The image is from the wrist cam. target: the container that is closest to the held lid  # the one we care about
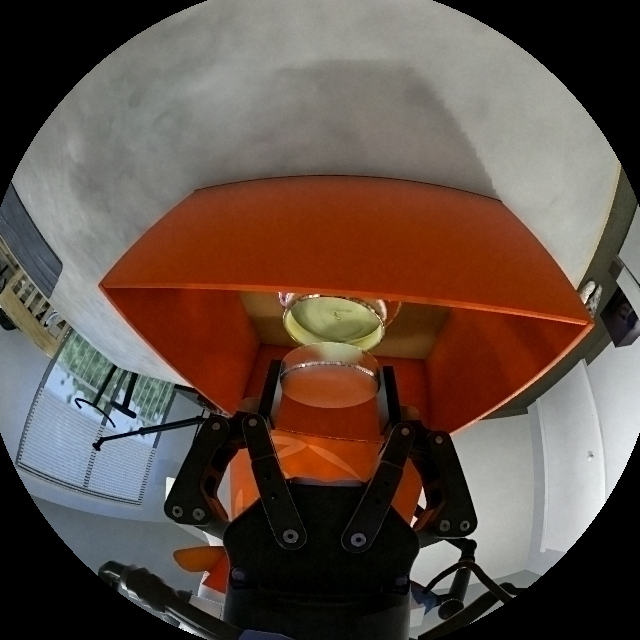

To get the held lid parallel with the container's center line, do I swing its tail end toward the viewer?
No

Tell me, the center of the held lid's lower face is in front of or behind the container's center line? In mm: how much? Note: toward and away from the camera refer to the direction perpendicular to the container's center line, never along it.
Behind, 29.5 mm

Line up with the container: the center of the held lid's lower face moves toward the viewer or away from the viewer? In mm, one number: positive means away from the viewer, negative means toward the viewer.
-29.5
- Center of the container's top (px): [333, 331]
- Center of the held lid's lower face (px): [330, 371]
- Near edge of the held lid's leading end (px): [334, 341]
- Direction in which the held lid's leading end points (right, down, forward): [0.05, -0.73, 0.68]
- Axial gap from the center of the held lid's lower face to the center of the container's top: 10.8 mm
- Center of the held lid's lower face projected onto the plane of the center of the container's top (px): [332, 357]
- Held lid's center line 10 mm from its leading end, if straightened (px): [327, 385]
